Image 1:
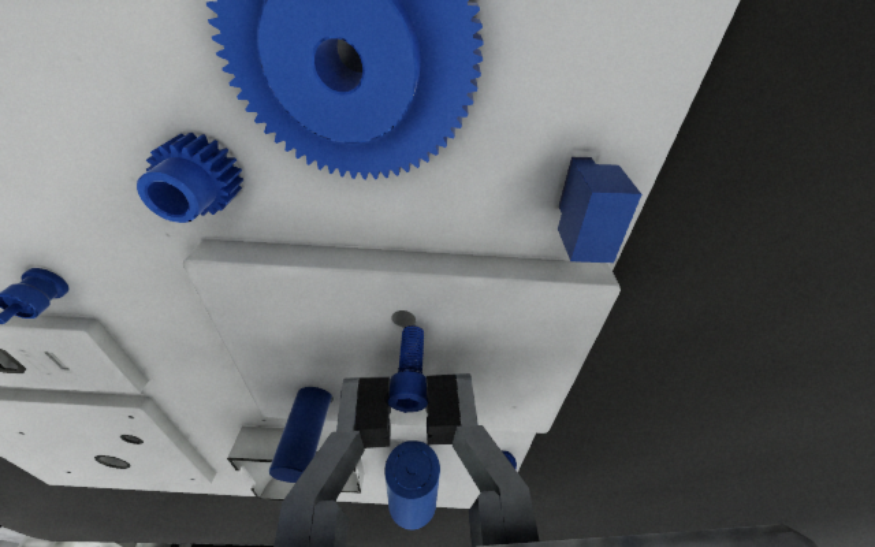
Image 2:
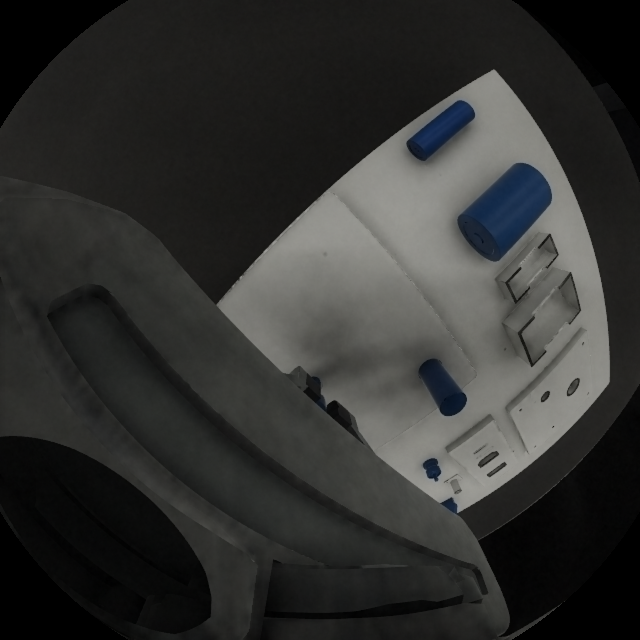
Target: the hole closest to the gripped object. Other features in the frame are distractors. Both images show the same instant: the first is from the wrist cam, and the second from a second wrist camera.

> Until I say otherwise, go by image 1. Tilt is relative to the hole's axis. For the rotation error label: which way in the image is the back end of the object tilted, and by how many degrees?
Right, 1.8°
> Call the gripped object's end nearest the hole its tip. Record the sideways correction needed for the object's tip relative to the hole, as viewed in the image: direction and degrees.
Right, 1.8°
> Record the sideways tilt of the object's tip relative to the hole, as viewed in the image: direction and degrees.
Left, 1.8°
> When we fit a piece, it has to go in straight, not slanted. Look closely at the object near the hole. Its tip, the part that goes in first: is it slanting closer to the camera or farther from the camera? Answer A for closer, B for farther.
A
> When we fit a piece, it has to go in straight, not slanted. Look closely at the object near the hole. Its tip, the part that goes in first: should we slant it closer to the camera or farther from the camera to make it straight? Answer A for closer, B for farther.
B
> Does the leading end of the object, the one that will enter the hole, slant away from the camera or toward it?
toward
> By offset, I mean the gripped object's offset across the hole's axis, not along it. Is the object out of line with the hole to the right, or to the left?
right
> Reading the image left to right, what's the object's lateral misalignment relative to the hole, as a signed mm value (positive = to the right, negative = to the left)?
+4.3 mm
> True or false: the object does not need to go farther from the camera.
True
